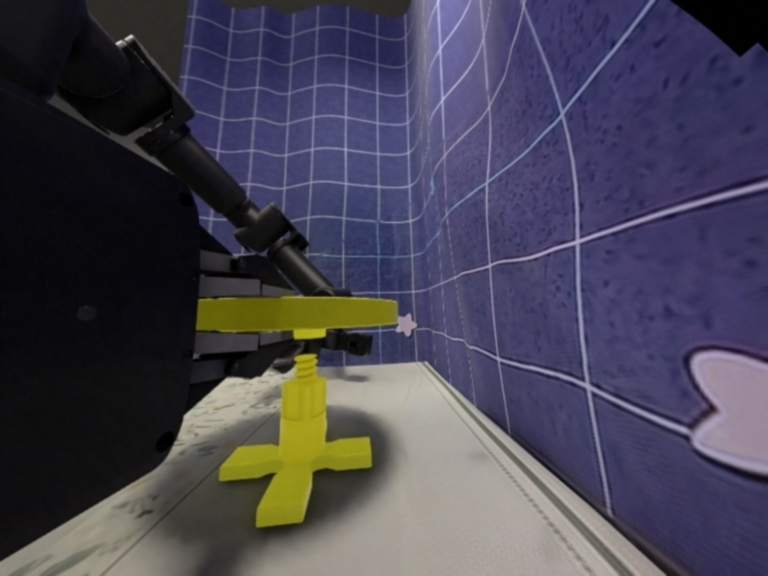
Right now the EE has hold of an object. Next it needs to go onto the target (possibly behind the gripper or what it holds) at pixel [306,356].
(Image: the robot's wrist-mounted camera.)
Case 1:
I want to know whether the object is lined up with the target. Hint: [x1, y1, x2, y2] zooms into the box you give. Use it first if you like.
[250, 280, 350, 380]
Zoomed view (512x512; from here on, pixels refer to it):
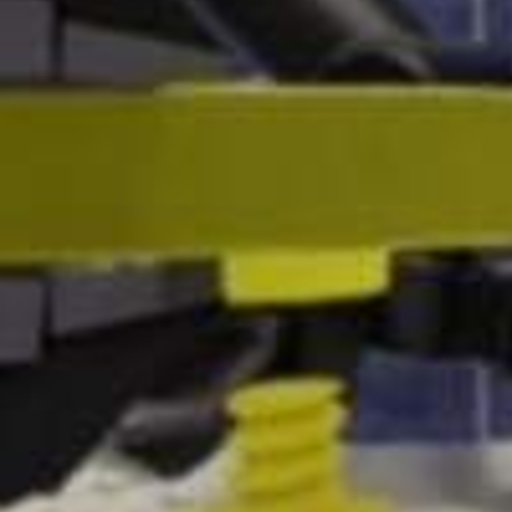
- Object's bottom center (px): (281, 292)
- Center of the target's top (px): (288, 389)
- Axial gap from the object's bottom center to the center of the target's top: 18 mm
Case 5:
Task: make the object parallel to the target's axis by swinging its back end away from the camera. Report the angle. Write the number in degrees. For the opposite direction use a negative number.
0
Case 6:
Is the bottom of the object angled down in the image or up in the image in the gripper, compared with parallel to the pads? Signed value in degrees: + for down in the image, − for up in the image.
90
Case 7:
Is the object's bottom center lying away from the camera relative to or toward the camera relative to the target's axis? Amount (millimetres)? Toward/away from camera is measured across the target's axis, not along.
Unclear from this view: somewhere between 11 mm toward and 15 mm away. I'd look again from closer, or from another side.
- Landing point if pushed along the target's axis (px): (278, 383)
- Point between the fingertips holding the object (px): (127, 177)
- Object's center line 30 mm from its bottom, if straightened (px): (286, 144)
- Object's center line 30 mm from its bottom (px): (284, 144)
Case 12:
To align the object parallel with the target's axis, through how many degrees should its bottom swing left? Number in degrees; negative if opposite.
1
